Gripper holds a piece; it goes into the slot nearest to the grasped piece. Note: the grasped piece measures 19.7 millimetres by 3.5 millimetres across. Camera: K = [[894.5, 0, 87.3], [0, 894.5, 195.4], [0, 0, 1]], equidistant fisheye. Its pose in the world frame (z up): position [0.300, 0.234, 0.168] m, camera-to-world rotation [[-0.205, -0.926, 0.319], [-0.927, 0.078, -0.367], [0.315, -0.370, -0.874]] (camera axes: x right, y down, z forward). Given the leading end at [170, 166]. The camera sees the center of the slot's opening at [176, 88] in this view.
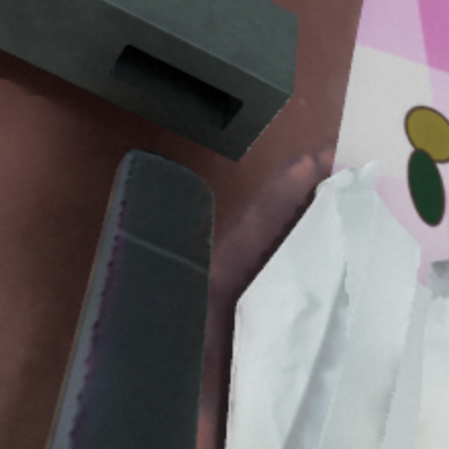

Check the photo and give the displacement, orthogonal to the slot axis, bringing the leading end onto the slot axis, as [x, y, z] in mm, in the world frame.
[7.0, 3.9, 14.5]
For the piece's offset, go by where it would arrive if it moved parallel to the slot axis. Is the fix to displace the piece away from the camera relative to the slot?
No
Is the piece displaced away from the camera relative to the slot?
Yes
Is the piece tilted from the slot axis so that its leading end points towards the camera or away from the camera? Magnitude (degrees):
Away, 15°
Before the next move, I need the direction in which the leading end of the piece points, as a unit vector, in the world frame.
[0.71, -0.49, -0.51]
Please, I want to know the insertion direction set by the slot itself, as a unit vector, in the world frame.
[0.82, -0.50, -0.26]
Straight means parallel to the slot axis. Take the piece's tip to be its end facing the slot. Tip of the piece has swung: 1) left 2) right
1
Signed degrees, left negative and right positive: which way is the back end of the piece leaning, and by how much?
+2°
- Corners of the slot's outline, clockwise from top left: [126, 43], [245, 102], [223, 131], [107, 74]
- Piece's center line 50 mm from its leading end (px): [145, 325]
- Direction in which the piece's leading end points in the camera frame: [0.15, -0.51, 0.85]
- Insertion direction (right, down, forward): [0.22, -0.70, 0.68]
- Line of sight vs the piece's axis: 29°
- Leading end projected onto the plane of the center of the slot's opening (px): [173, 152]
